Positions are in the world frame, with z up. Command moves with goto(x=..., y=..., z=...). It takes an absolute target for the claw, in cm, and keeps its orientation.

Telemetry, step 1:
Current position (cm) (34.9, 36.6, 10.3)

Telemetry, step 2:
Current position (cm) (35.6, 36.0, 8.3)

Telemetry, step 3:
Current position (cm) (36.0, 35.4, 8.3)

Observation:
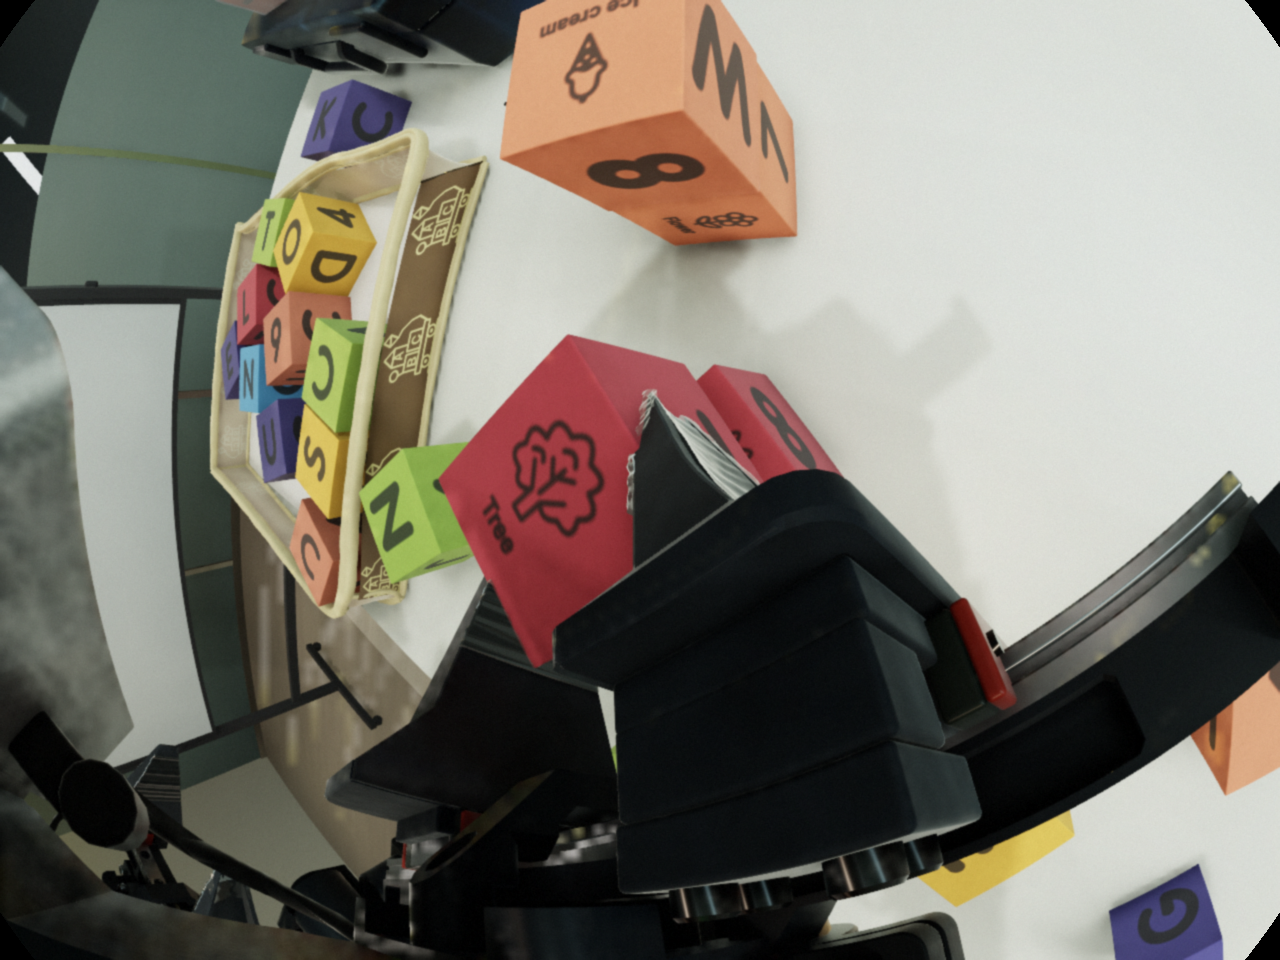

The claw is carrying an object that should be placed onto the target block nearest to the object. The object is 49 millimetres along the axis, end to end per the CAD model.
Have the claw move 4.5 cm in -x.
goto(x=31.5, y=35.4, z=8.3)
